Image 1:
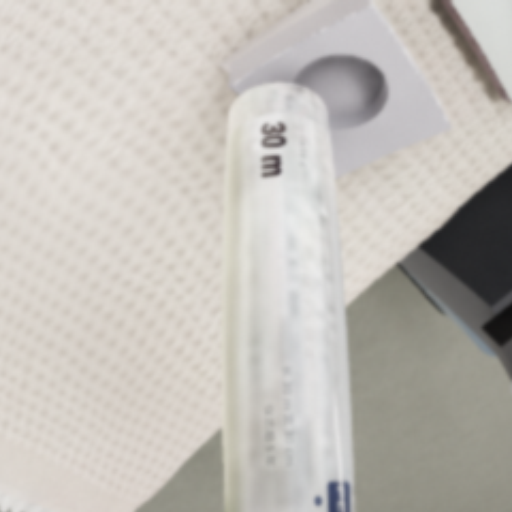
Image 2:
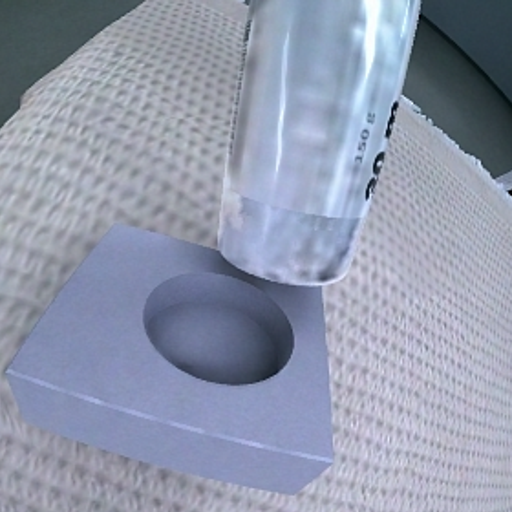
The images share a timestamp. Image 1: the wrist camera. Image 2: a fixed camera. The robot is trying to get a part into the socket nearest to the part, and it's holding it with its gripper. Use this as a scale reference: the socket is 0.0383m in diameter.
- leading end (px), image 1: (277, 113)
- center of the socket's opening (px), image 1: (339, 93)
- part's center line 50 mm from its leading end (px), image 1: (280, 214)
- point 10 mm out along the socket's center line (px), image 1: (342, 106)
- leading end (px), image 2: (283, 255)
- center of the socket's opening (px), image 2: (221, 320)
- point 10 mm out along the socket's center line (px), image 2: (231, 289)
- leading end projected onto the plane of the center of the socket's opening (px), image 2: (270, 284)
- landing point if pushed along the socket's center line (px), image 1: (277, 100)
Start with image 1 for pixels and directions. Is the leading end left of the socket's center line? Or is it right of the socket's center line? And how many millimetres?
left, 24 mm
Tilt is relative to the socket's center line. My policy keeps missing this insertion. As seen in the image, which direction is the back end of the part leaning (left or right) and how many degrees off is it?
Left, 2.3 degrees
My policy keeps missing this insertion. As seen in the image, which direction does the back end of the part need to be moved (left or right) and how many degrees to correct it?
Right, 2.3 degrees
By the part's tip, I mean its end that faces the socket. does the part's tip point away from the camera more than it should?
no
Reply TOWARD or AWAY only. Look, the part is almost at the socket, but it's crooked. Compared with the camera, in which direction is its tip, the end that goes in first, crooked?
TOWARD
